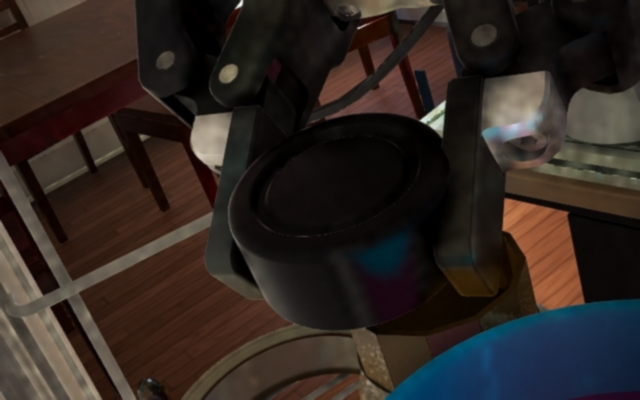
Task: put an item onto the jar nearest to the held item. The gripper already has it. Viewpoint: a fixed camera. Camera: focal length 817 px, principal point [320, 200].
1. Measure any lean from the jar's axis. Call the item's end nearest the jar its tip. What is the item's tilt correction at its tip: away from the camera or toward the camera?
The tip needs 8° toward the camera.

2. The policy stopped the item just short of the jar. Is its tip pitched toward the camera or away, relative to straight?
Its tip is pitched away from the camera.

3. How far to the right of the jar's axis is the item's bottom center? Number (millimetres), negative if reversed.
-11.5

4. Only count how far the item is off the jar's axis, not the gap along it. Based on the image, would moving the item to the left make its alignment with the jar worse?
Yes

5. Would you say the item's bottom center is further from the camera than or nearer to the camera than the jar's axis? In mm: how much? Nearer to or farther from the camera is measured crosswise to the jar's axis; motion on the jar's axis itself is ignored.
5.5 mm further

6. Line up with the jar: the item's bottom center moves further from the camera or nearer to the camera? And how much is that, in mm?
5.5 mm nearer

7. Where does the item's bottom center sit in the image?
[361, 249]

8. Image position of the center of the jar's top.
[429, 272]

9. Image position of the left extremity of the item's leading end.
[260, 283]

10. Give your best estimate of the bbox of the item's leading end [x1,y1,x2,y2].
[260, 181, 469, 331]

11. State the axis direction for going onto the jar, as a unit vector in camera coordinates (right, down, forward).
[0.30, 0.83, 0.47]

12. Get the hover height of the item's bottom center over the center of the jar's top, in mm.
6.6

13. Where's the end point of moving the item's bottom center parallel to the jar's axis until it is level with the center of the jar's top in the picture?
[370, 275]
